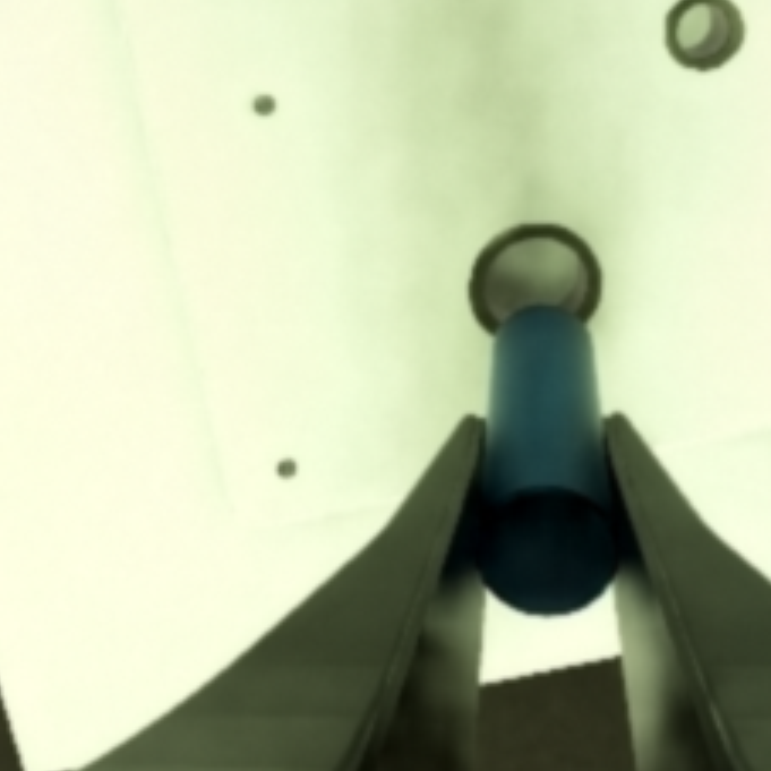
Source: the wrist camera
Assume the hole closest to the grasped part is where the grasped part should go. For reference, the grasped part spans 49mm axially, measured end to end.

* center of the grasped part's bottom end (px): (543, 350)
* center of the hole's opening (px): (536, 287)
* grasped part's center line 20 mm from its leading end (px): (544, 416)
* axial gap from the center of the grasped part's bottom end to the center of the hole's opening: 6.4 mm
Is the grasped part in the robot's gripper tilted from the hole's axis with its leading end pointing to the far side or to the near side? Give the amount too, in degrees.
4° to the far side
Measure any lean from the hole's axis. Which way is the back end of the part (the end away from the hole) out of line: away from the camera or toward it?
Toward it
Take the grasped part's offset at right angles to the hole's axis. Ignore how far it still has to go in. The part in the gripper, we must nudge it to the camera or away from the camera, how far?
To the camera, 7.5 mm.
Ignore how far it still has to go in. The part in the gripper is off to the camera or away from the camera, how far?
Away from the camera, 7.5 mm.
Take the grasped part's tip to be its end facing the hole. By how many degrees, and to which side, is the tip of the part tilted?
8° to the right
